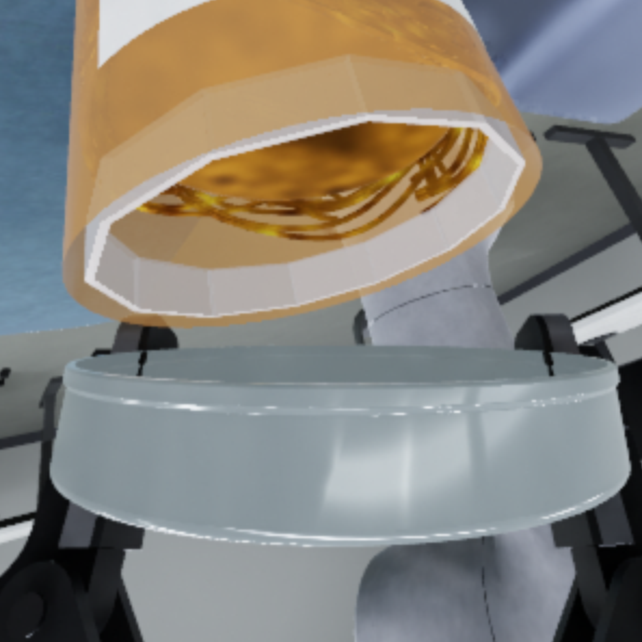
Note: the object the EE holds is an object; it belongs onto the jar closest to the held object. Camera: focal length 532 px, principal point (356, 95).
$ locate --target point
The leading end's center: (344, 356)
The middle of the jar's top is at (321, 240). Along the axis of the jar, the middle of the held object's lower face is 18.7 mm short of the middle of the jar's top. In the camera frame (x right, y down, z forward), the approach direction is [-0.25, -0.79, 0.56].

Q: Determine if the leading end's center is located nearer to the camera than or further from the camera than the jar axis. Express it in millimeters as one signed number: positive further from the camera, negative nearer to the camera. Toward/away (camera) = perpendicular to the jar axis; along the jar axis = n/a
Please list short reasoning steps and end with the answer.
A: Leading end at (344, 356), jar at (321, 240)
Gap along the axis ≈ 18.7 mm
Pushed straight on, it lands at (320, 252)
Its miss has a component of 10.8 px further from the camera
Scale that way ≈ 1.89 px/mm
Offset = 10.8 / 1.89 = 5.7 mm
=> 5.7
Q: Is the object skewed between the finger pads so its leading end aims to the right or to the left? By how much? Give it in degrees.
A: Right, 1 degree
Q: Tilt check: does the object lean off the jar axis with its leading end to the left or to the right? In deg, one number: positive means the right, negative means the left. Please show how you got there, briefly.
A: Leading end at (344, 356)
10 mm back along its center line: (343, 424)
If it were straight, that would be at (358, 422)
The difference has a component of 15.8 px to the left
At about 6.26 px/mm, that's 15.8 / 6.26 = 2.5 mm
Its tail end leans asin(2.5 / 10) = 14° that way, so its leading end points to the right
=> 14
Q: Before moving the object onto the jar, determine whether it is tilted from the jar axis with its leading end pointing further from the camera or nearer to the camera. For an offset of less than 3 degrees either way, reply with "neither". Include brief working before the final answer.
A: If it were straight, the object would be seen about 81° from end-on
It's seen about 93° from end-on
Its tail end leans 93 - 81 = 12° further from the camera, so its leading end points nearer to the camera
=> Nearer
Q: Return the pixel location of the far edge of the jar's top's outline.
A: (333, 296)
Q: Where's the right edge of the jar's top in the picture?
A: (518, 189)
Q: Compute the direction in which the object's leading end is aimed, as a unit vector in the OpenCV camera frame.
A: [0.00, -0.92, 0.39]
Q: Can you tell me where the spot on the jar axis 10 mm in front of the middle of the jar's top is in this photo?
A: (334, 295)
